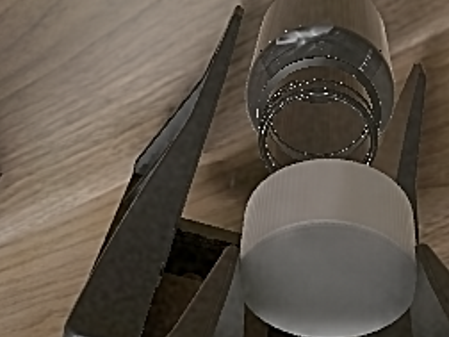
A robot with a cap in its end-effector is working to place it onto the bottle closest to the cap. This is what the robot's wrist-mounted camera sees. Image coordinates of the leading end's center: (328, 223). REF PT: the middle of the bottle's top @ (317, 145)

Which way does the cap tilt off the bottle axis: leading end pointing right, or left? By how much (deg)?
0°

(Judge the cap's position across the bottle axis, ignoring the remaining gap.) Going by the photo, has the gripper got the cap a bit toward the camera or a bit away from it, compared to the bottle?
A bit toward the camera, 4.3 mm.

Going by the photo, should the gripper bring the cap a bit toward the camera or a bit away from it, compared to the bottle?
A bit away from the camera, 4.3 mm.

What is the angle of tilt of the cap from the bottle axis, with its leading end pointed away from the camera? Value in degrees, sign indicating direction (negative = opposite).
-9

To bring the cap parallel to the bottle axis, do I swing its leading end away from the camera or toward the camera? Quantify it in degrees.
Away, 9°

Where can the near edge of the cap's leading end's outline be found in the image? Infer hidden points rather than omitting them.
(330, 158)

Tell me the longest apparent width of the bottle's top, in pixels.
120 px

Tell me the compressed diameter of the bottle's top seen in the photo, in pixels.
106 px

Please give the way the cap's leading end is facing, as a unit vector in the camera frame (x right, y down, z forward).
[0.07, -0.73, 0.68]

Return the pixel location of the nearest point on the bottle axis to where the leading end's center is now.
(313, 239)

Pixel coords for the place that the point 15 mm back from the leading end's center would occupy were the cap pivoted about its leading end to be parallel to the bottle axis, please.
(327, 266)

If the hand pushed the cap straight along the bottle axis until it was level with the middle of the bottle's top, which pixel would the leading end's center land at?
(329, 132)
